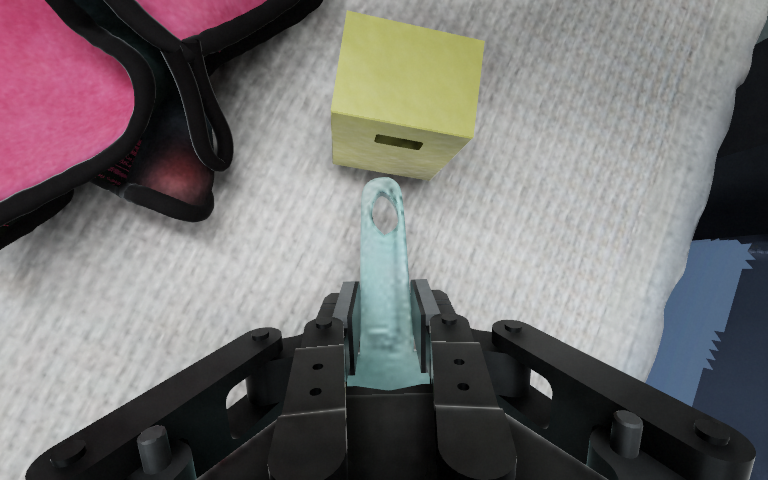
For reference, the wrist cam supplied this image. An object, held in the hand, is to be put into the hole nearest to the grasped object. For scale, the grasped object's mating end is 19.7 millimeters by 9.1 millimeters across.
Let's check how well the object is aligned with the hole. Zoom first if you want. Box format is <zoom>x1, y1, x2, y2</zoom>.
<zoom>260, 80, 540, 360</zoom>
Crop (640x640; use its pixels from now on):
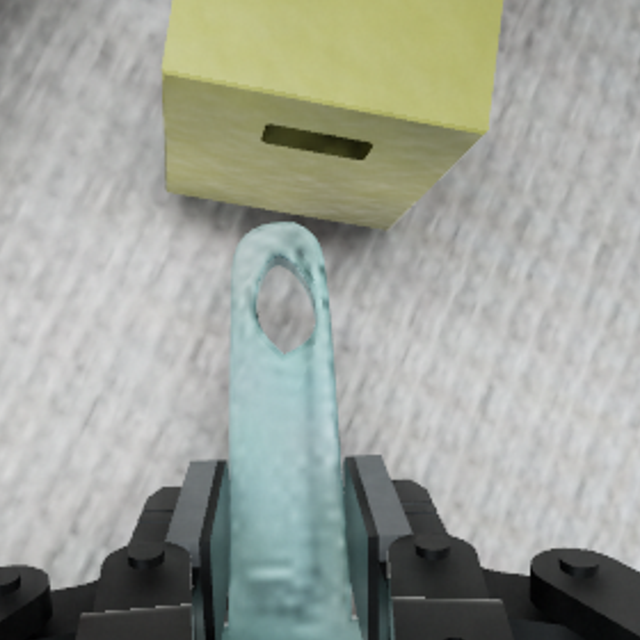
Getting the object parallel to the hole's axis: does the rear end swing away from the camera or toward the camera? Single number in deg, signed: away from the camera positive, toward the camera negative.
4
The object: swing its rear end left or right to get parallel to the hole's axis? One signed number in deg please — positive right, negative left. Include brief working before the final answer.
Leading end at (278, 227)
50 mm back along its center line: (287, 475)
If it were straight, that would be at (243, 473)
The difference has a component of 43.9 px right
At about 5.14 px/mm, that's 43.9 / 5.14 = 8.5 mm
Its rear end leans asin(8.5 / 50) = 10° that way, so its leading end points left
Answer: -10
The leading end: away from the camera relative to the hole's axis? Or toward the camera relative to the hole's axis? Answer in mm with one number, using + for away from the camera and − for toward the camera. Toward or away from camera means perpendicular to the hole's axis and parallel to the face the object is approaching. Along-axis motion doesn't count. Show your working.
Leading end at (278, 227), hole at (316, 142)
Gap along the axis ≈ 13.7 mm
Pushed straight in, it lands at (287, 162)
Its miss has a component of 23.6 px away from the camera
Scale that way ≈ 1.83 px/mm
Offset = 23.6 / 1.83 = 12.9 mm
Answer: 12.9
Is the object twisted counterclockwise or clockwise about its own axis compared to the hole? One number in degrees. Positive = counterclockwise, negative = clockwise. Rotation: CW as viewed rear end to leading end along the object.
8
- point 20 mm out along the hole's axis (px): (302, 245)
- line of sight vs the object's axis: 70°
